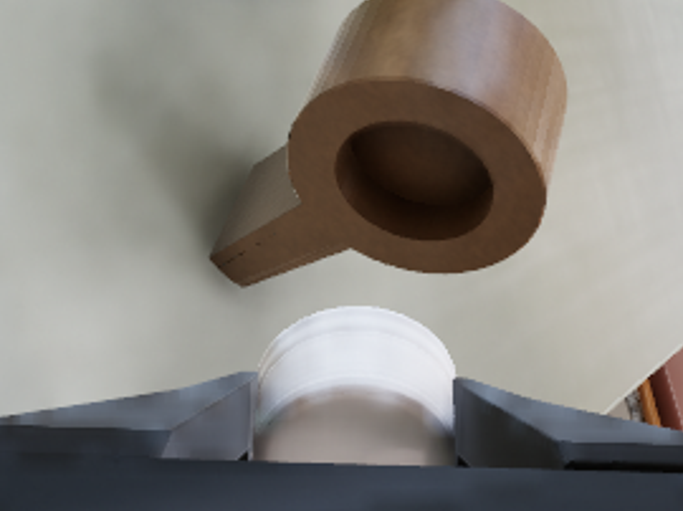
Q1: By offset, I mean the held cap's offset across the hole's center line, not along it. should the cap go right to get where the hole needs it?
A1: no
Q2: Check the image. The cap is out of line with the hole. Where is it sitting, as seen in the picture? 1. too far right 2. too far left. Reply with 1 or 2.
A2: 1
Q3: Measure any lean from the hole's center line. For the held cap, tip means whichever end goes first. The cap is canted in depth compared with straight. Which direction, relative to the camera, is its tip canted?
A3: Away from the camera
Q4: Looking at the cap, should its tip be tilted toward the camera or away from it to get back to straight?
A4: toward
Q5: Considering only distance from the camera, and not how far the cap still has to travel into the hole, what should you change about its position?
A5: Move it farther from the camera
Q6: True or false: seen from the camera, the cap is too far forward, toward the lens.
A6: True
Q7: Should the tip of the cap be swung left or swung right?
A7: It should be swung right.
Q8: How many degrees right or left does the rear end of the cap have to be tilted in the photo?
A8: 11° left.
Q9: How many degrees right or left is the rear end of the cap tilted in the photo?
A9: 11° right.
